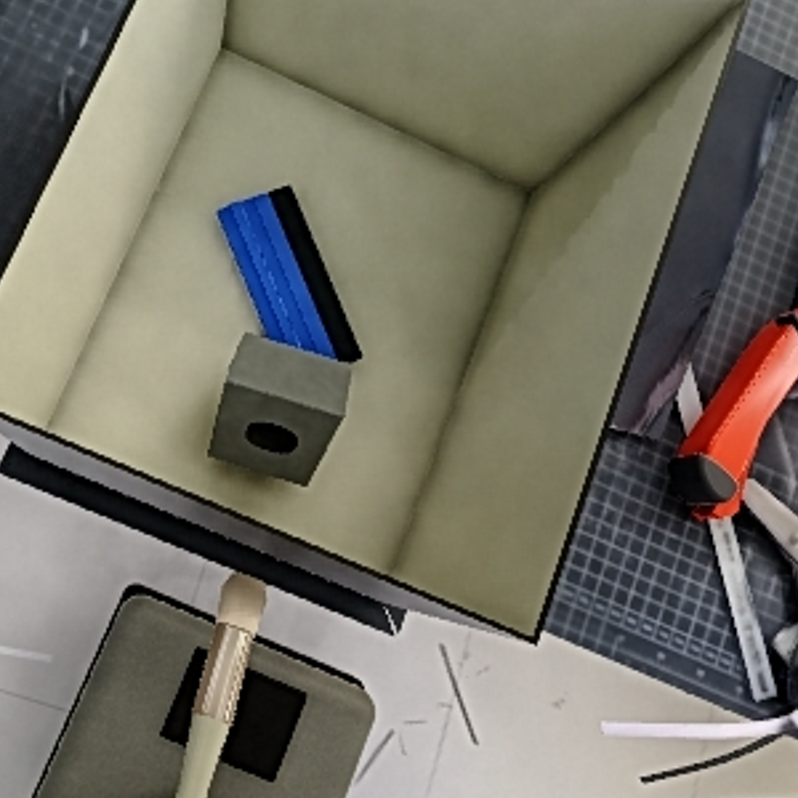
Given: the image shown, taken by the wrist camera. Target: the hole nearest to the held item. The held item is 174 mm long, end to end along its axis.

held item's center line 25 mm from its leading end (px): (230, 645)
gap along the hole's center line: 6.41 cm
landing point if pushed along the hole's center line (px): (281, 450)
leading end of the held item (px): (247, 579)
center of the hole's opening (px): (271, 438)
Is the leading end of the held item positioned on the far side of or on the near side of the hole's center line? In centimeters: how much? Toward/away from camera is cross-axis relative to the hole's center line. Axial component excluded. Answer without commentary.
far side, 0.59 cm
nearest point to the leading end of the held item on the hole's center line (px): (235, 567)
